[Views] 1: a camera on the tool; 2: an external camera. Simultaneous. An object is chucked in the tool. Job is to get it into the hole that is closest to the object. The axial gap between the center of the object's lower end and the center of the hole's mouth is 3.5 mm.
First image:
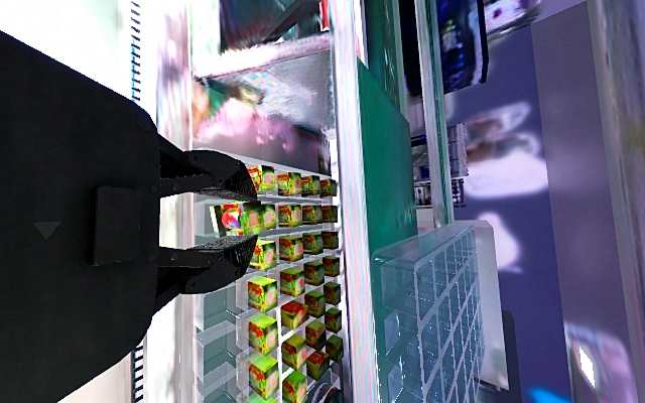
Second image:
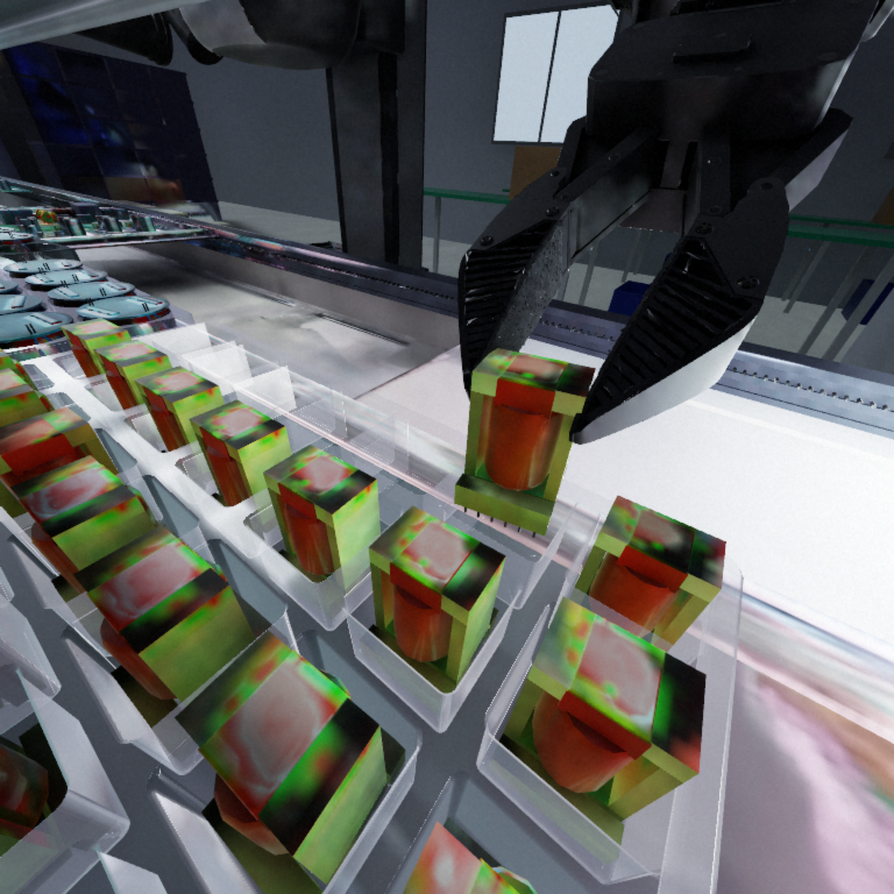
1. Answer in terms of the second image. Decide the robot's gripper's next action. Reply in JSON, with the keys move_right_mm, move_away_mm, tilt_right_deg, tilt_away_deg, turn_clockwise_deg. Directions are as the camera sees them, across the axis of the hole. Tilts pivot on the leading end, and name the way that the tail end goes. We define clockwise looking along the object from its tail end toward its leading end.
{"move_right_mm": 0.9, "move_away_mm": 0.7, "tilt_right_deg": 1, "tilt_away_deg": 1, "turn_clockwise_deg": 11}

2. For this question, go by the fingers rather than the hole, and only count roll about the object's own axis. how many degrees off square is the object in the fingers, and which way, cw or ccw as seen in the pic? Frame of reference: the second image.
11° ccw

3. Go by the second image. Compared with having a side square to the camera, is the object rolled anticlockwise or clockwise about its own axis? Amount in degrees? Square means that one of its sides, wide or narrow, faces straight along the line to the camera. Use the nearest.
10° clockwise
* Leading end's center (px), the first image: (226, 218)
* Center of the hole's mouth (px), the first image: (224, 217)
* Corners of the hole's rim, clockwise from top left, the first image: (204, 198), (241, 200), (241, 234), (204, 237)
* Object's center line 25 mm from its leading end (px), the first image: (239, 217)
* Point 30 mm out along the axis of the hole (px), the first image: (238, 217)
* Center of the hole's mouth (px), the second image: (512, 502)
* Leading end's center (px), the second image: (511, 496)
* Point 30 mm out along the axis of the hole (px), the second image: (527, 438)
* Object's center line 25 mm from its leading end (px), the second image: (521, 443)
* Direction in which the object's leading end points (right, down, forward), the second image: [-0.03, 0.79, 0.61]
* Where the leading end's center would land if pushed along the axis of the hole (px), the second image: (509, 503)
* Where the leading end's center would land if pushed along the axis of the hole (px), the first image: (224, 218)
